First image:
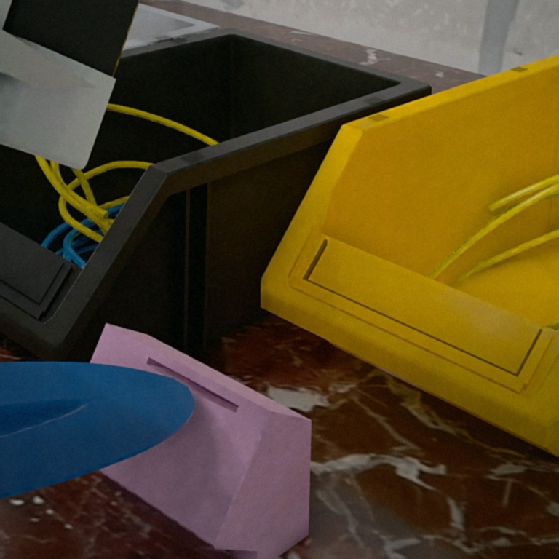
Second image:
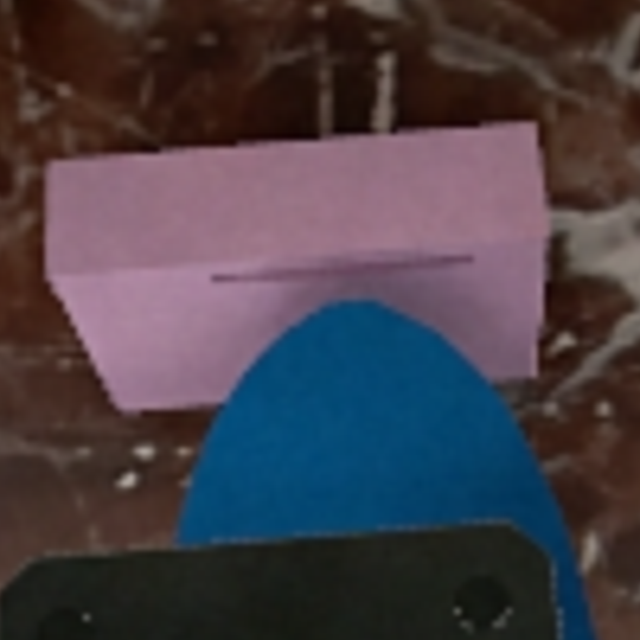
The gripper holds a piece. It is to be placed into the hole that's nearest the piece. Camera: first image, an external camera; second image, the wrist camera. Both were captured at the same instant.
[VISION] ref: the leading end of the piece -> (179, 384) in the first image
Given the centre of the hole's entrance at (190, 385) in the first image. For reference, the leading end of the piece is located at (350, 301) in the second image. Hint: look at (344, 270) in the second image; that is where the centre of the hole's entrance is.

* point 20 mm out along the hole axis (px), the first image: (140, 373)
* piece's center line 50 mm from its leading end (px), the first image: (20, 416)
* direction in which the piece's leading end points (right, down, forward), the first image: [0.68, -0.08, 0.73]
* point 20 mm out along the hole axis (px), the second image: (353, 400)
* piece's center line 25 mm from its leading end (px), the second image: (364, 485)
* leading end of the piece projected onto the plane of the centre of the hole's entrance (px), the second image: (348, 271)
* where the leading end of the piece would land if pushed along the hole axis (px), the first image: (191, 386)
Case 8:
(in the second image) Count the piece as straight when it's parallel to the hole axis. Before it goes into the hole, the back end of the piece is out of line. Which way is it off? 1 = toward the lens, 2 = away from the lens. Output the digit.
2
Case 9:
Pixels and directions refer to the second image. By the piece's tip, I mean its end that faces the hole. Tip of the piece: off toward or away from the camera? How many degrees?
Toward, 18.8°
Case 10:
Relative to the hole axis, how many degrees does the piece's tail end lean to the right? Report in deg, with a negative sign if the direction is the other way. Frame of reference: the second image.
0.2
